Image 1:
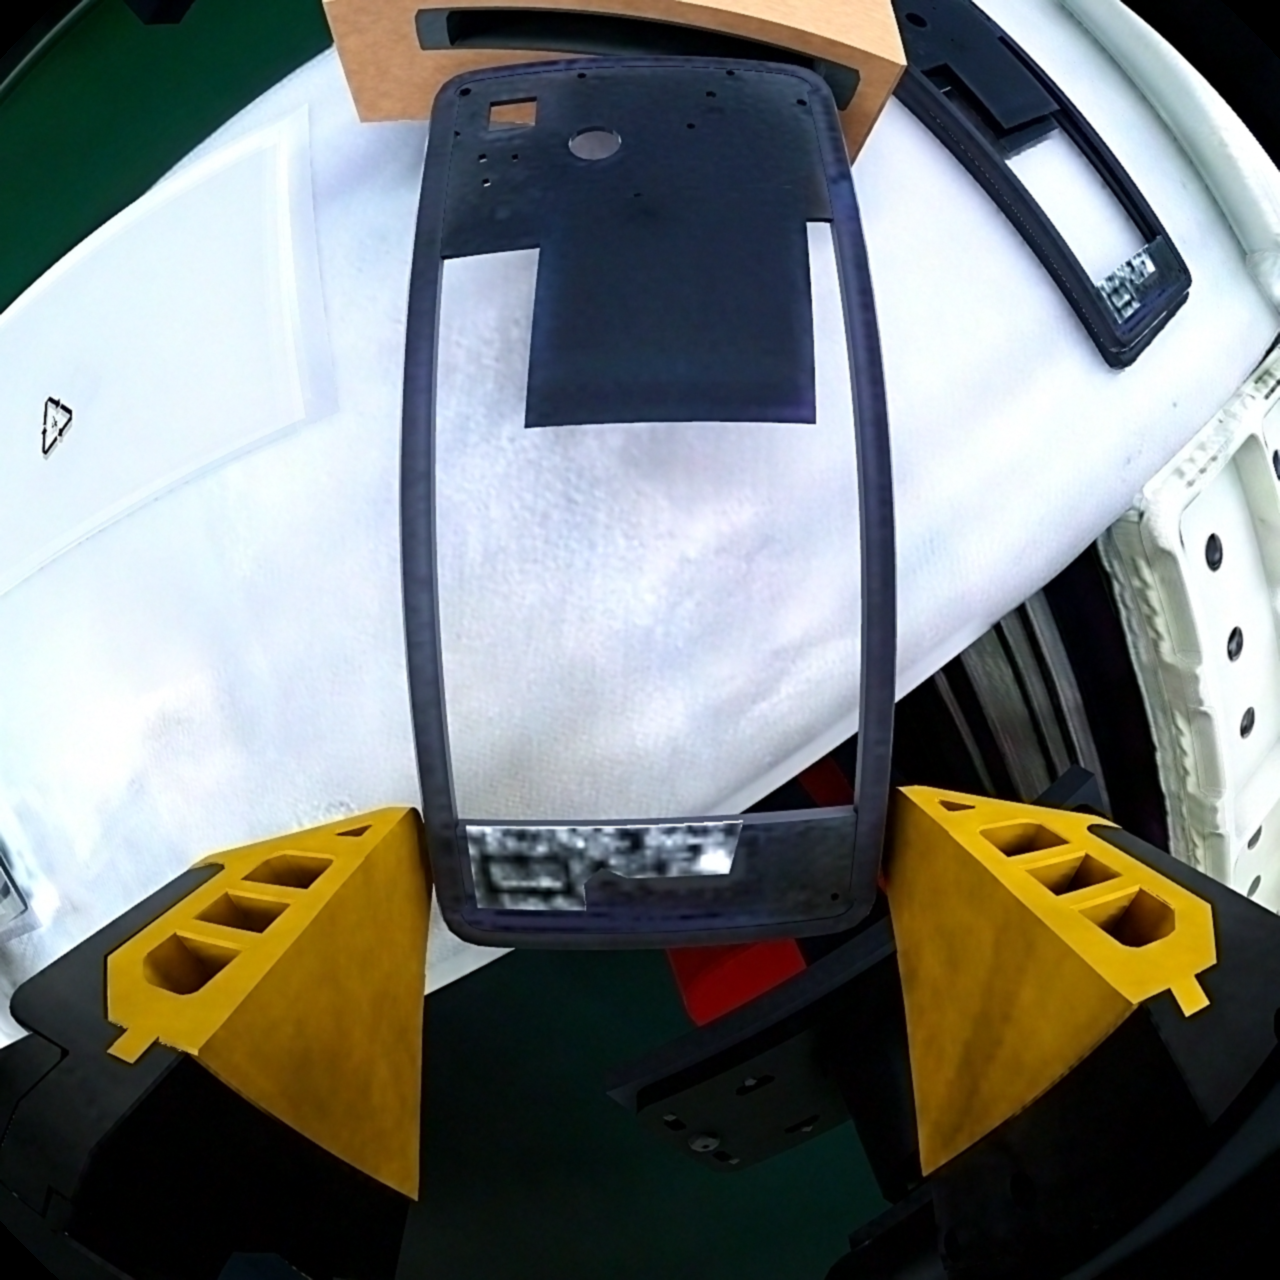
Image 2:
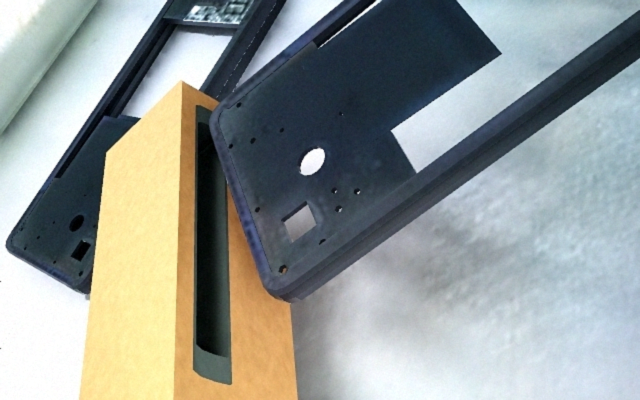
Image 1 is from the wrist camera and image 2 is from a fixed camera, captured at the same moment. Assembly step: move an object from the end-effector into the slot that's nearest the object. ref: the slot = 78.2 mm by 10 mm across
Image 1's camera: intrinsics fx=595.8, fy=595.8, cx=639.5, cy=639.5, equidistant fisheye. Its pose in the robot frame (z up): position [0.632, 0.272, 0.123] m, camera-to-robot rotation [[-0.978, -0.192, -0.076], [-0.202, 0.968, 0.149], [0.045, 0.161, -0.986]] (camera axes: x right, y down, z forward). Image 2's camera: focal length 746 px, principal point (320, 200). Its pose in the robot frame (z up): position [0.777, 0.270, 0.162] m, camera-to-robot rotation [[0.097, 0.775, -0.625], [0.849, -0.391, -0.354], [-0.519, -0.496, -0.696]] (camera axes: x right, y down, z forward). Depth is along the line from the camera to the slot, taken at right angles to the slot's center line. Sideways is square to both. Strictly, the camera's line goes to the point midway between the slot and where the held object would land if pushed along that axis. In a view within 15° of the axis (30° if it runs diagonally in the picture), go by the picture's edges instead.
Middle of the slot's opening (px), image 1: (630, 37)
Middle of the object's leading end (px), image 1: (632, 64)
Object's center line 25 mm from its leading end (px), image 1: (636, 149)
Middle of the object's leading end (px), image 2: (237, 204)
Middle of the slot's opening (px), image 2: (211, 226)
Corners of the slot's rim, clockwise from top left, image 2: (197, 119), (223, 133), (228, 358), (196, 348)
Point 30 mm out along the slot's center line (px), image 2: (283, 170)
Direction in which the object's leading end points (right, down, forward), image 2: [-0.78, 0.58, 0.24]
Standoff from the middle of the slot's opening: 10 mm
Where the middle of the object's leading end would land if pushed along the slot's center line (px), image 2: (215, 221)
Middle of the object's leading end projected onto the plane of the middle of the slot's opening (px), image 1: (642, 45)
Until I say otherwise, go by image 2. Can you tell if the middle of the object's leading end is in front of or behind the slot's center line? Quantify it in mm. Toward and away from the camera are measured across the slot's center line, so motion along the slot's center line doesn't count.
Behind, 3 mm
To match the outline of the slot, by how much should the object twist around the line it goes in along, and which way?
Clockwise, 4.1°.
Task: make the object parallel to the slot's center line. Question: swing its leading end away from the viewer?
Yes
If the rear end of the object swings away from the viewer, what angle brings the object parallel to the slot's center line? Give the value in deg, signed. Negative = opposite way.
-17.4
